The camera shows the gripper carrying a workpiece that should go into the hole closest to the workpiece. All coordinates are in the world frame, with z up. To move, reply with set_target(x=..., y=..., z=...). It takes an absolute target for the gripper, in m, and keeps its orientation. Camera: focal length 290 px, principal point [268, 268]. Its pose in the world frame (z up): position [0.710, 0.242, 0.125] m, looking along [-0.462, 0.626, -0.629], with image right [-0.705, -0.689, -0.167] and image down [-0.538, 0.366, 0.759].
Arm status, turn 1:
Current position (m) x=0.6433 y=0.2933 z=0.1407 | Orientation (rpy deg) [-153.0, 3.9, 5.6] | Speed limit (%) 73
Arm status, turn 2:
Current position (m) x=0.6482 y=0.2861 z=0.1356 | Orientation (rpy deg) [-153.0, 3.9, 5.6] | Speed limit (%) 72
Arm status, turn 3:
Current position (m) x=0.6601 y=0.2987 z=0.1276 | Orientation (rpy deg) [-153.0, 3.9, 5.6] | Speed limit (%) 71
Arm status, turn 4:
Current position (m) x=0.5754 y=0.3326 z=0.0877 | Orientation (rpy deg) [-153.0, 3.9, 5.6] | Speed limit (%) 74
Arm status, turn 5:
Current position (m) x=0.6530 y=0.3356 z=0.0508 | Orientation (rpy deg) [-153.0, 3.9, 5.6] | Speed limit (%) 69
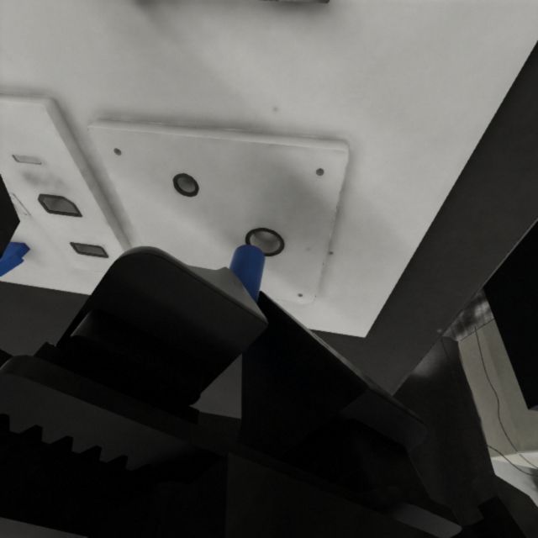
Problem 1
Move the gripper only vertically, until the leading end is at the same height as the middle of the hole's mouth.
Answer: set_target(x=0.6530, y=0.3356, z=0.0350)
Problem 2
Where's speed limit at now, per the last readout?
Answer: 69%
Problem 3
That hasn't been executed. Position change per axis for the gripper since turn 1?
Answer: x=0.0097 y=0.0423 z=-0.0899
